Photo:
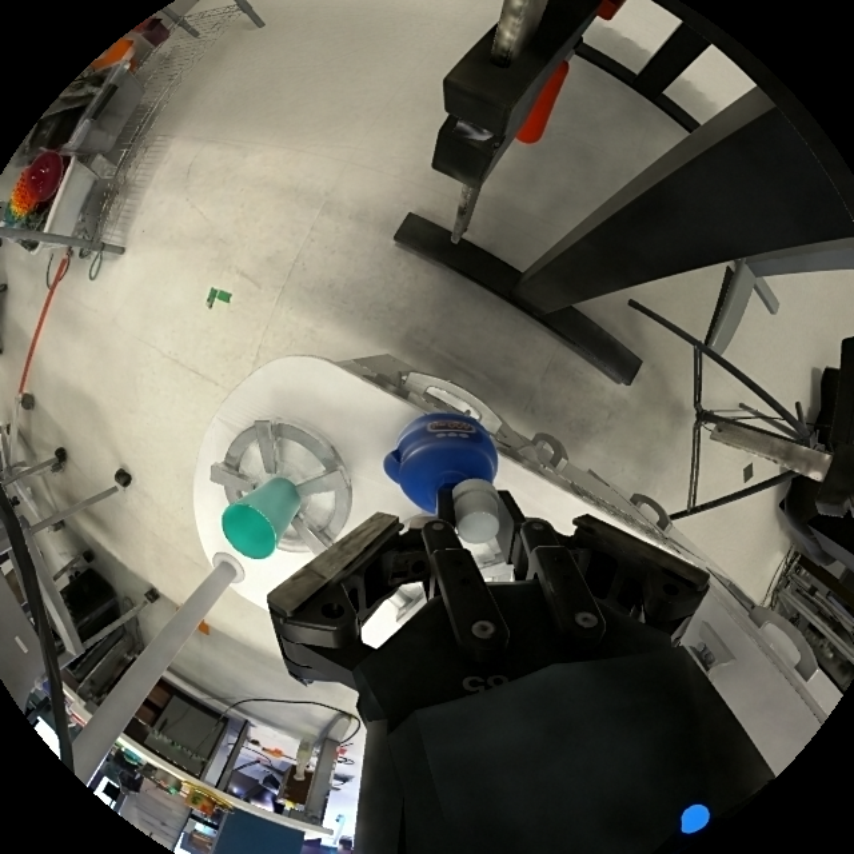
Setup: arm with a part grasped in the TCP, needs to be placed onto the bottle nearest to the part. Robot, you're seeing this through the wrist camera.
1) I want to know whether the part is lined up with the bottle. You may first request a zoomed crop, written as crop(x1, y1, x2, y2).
crop(400, 420, 540, 560)
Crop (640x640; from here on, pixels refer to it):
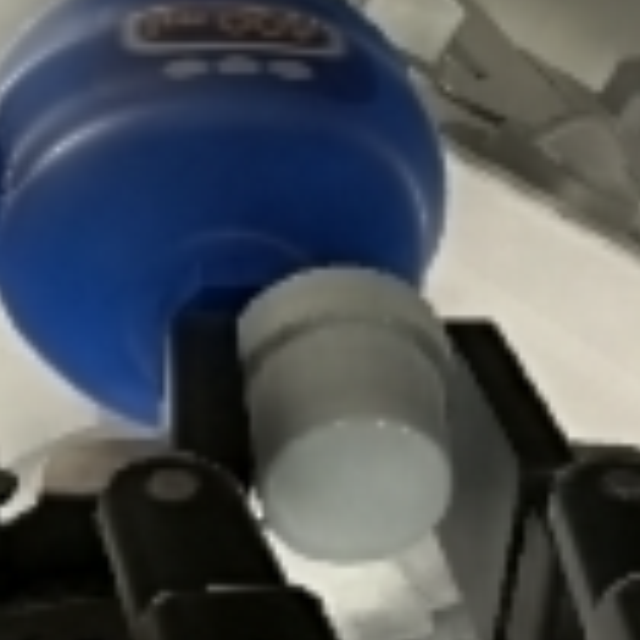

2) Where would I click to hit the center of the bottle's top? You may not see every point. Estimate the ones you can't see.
(238, 360)

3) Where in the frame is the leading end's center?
(335, 361)

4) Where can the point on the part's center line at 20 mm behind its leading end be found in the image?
(351, 473)

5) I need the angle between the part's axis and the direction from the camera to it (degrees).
34.5°

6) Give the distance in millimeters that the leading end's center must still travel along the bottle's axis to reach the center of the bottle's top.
6.3 mm

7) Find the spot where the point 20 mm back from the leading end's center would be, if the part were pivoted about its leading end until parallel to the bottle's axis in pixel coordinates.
(356, 448)

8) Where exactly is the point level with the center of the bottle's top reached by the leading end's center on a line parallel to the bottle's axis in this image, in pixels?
(330, 337)

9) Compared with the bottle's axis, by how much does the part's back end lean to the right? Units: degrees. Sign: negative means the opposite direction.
-2.2

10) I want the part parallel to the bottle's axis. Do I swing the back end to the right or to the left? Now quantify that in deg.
Right, 2.2°

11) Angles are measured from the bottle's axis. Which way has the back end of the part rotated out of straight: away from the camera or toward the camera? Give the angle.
Away from the camera, 8.3°

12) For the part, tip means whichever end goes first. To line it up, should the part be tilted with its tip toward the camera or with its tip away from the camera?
Tilt it 8.3° with its tip away from the camera.
